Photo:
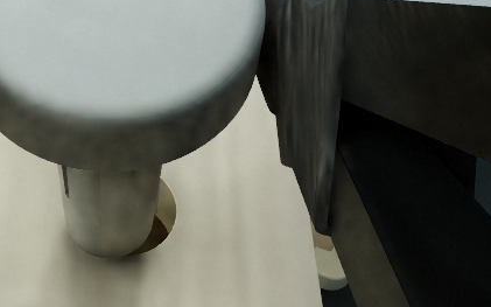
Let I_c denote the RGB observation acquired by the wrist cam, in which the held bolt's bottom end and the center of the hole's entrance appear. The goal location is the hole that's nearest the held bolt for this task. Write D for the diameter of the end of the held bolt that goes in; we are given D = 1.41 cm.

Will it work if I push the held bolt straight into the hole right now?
No. Tilt the held bolt's tail end 5° away from the camera, pivoting on its bottom. Shift the held bolt 2 mm right and 2 mm away from the camera. Then slide it straight in.

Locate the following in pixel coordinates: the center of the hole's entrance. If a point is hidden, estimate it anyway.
(124, 208)

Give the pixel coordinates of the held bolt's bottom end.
(109, 217)

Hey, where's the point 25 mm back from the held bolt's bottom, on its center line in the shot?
(110, 134)

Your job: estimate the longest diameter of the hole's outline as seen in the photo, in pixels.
103

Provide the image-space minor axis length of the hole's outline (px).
90

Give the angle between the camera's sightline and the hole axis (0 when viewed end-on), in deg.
31

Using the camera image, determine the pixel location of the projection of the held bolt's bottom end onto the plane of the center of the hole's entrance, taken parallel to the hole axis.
(108, 221)

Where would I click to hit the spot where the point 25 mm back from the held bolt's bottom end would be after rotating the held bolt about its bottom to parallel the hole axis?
(113, 120)
